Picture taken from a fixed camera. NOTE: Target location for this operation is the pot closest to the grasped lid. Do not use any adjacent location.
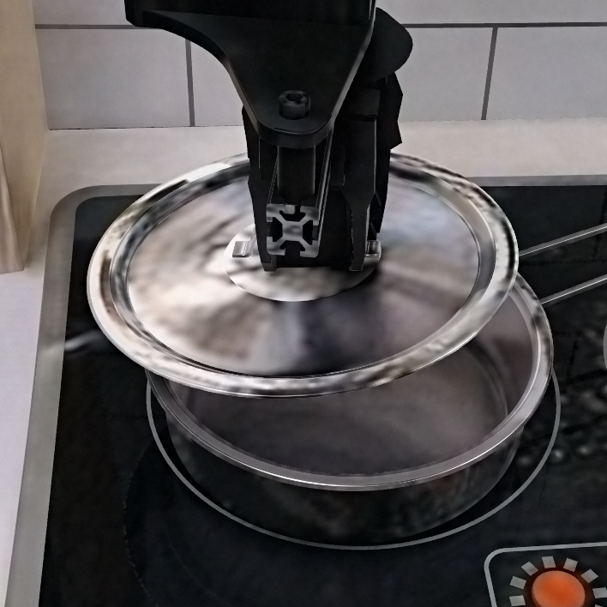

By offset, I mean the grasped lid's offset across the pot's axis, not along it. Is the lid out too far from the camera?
Yes
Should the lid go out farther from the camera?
No
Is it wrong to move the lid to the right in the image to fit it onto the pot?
No
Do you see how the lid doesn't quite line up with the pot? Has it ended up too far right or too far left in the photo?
It's ended up too far left.
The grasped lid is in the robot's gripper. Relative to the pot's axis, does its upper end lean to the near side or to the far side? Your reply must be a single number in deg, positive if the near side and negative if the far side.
-3.9
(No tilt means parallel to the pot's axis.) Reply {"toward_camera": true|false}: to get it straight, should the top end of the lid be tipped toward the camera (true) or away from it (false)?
{"toward_camera": true}
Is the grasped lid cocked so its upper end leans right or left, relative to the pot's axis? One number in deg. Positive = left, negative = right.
5.0
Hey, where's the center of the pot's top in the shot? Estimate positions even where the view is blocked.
(348, 329)
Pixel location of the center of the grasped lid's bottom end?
(302, 264)
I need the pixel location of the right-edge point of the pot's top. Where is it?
(553, 334)
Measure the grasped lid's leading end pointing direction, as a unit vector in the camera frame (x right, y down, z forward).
[0.05, 0.76, 0.65]
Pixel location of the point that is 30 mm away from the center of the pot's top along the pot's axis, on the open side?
(352, 230)
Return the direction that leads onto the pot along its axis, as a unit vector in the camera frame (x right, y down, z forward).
[-0.04, 0.72, 0.70]
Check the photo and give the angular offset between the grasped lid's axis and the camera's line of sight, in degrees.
54.6°
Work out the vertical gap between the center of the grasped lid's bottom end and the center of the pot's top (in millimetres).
15.3 mm
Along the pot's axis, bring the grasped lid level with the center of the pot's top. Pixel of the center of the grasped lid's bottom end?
(302, 313)
